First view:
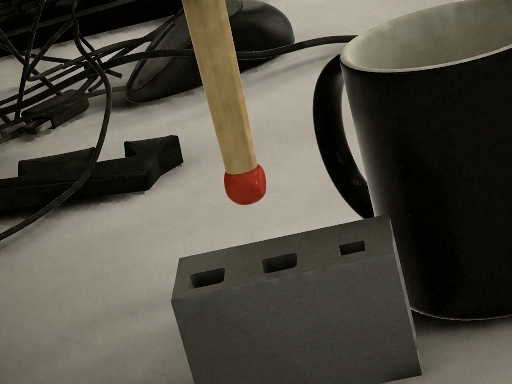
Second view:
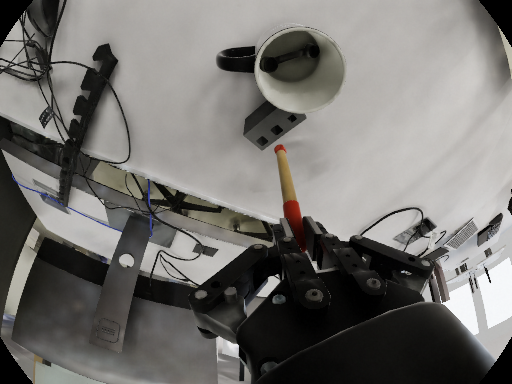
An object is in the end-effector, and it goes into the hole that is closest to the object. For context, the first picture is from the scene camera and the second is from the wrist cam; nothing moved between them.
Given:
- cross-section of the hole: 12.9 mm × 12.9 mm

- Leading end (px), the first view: x=249, y=200
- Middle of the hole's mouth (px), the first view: x=278, y=263
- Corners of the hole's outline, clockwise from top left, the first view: x=261, y=259, x=296, y=252, x=296, y=267, x=260, y=274
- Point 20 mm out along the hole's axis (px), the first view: x=265, y=211
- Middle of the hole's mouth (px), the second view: x=276, y=130
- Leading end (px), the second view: x=279, y=147
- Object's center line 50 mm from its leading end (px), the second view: x=285, y=176
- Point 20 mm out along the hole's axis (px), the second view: x=277, y=138
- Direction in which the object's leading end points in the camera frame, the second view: [-0.04, -0.76, 0.64]
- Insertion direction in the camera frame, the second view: [0.02, -0.76, 0.65]
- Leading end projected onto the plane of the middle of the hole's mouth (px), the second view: x=278, y=134
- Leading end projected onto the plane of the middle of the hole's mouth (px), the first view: x=268, y=273
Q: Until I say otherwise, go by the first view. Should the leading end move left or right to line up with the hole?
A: Right
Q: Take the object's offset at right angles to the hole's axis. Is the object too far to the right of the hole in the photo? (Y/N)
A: N
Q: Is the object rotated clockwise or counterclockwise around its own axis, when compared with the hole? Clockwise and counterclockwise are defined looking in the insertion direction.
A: Clockwise
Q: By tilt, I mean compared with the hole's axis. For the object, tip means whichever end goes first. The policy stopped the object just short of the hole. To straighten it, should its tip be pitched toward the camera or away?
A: Its tip should be pitched toward the camera.
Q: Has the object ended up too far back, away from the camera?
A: No
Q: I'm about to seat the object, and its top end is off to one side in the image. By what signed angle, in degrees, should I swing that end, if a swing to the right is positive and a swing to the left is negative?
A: -1.5°
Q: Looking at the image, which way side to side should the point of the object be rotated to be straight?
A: Right
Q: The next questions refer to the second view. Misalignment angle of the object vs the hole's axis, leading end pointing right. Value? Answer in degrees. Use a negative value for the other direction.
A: -3.0
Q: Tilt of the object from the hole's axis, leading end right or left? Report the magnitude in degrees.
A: Left, 3.0 degrees
